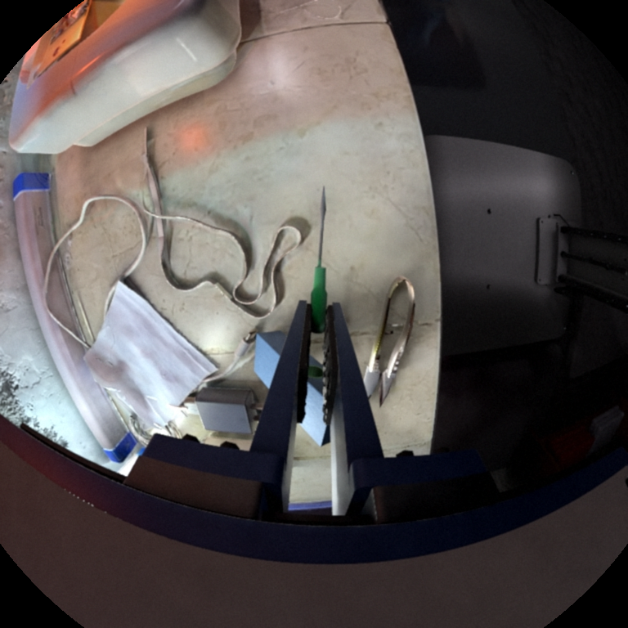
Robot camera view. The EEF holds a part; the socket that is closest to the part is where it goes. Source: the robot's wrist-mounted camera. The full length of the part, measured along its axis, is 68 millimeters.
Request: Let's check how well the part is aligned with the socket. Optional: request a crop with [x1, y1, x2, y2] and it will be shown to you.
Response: [220, 250, 380, 410]
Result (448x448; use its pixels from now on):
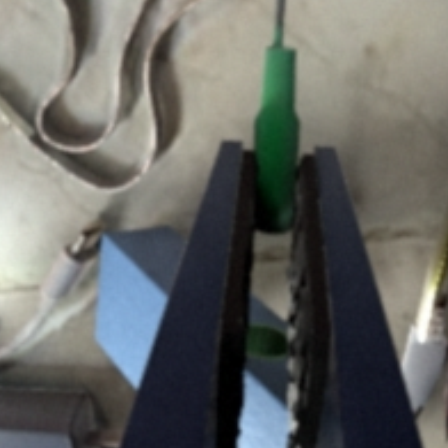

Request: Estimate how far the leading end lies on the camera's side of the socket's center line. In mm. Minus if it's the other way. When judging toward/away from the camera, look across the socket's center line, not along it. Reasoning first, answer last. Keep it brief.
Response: Leading end at (272, 229), socket at (263, 340)
Gap along the axis ≈ 26.0 mm
Pushed straight in, it lands at (249, 354)
Its miss has a component of 16.1 px toward the camera
Scale that way ≈ 2.77 px/mm
Offset = 16.1 / 2.77 = 5.8 mm
=> 5.8

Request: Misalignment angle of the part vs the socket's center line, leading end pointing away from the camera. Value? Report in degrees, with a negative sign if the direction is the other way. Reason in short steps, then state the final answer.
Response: Leading end at (272, 229)
30 mm back along its center line: (280, 55)
If it were straight, that would be at (301, 58)
The difference has a component of 0.4 px away from the camera
At about 1.06 px/mm, that's 0.4 / 1.06 = 0.4 mm
Its back end leans asin(0.4 / 30) = 1° that way, so its leading end points toward the camera
=> -1

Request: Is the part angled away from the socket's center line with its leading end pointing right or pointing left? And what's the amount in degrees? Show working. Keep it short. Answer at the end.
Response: Leading end at (272, 229)
30 mm back along its center line: (280, 55)
If it were straight, that would be at (301, 58)
The difference has a component of 21.4 px left
At about 6.2 px/mm, that's 21.4 / 6.2 = 3.5 mm
Its back end leans asin(3.5 / 30) = 7° that way, so its leading end points right
=> Right, 7°

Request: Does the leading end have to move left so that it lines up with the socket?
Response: No

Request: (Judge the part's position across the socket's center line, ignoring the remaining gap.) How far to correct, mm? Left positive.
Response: -2.1 mm
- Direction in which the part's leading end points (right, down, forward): [-0.04, 0.95, 0.31]
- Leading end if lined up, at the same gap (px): (286, 218)
